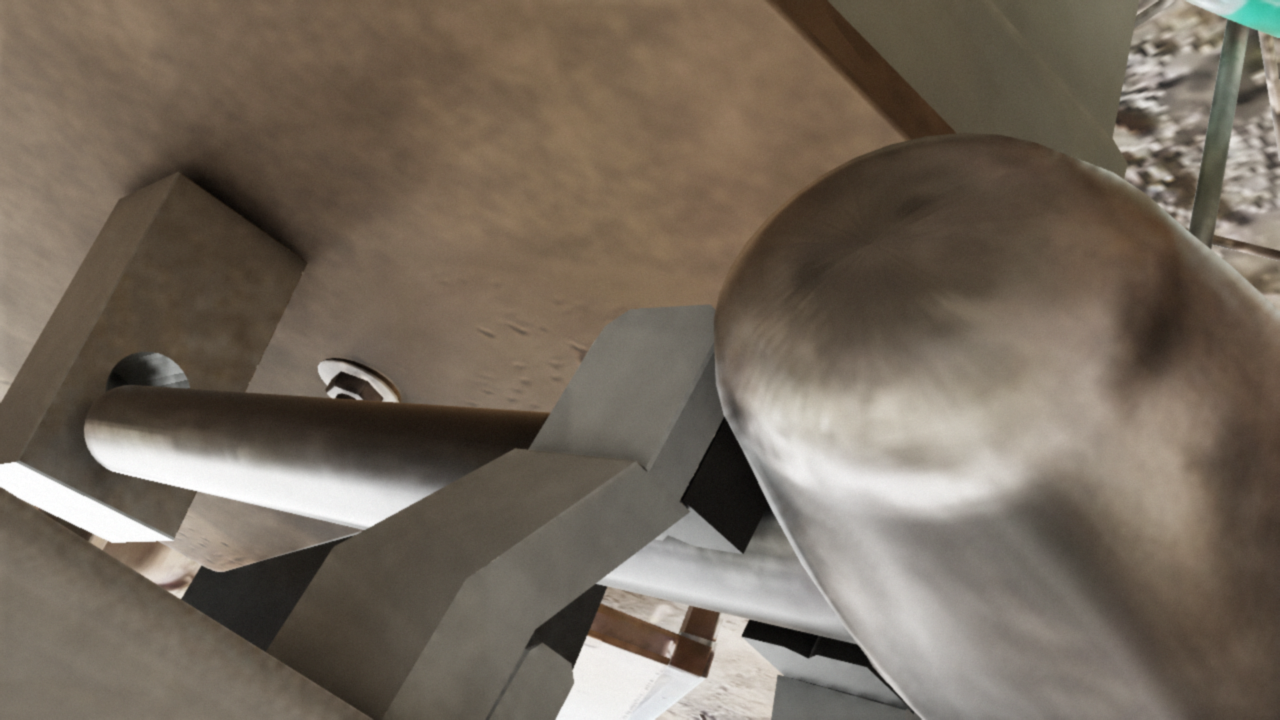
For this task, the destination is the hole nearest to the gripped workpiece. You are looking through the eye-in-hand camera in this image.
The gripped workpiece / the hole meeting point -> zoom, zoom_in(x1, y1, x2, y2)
zoom_in(0, 220, 430, 650)
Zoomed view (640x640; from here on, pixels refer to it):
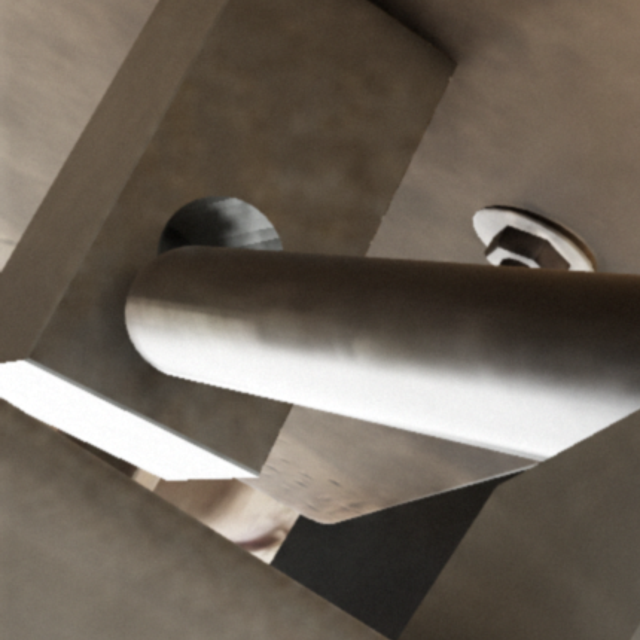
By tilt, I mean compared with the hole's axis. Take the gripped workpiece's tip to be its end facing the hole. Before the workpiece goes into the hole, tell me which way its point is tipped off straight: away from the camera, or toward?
Away
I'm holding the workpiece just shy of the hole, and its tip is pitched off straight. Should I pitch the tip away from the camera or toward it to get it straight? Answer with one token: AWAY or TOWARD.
TOWARD
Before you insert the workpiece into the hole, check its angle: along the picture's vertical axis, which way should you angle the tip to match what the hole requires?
Down
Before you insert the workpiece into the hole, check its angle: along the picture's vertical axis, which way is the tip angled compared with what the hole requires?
Up
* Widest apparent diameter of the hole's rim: 131 px
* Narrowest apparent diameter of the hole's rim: 123 px
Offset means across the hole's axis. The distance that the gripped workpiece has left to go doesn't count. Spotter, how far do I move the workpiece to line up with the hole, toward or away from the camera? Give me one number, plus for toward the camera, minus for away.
-14.2 mm
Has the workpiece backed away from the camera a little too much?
No
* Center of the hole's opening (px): (222, 259)
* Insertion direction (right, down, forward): [-0.72, 0.12, 0.68]
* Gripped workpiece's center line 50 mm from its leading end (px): (323, 330)
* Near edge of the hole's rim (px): (158, 271)
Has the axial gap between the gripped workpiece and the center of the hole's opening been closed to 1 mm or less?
No
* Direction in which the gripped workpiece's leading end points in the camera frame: [-0.65, -0.01, 0.76]
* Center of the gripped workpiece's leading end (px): (193, 311)
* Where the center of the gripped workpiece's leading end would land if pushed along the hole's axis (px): (145, 320)
